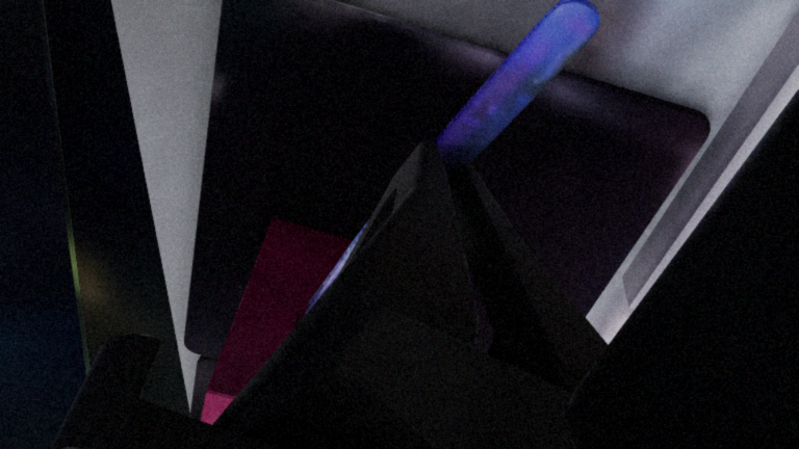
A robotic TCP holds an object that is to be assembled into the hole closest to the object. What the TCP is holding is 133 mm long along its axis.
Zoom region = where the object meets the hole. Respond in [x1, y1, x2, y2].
[240, 230, 370, 360]
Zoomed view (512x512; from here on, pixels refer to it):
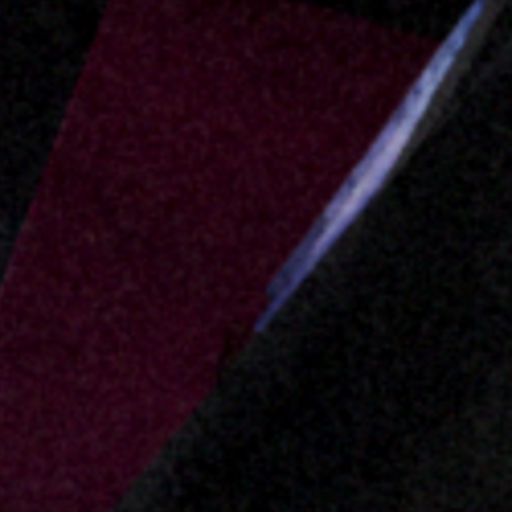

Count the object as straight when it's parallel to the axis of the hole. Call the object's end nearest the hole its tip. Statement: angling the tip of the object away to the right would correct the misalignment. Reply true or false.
true

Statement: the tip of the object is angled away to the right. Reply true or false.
false

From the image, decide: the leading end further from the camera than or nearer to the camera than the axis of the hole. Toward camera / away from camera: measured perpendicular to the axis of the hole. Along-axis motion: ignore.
Further

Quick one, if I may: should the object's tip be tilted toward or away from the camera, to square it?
Toward

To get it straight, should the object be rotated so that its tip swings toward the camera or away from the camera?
Toward the camera
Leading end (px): (264, 309)
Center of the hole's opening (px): (255, 359)
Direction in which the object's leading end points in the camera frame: [-0.49, 0.51, 0.71]
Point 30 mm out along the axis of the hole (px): (337, 104)
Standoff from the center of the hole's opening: 2.4 mm
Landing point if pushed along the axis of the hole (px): (258, 327)
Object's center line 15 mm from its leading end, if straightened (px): (303, 185)
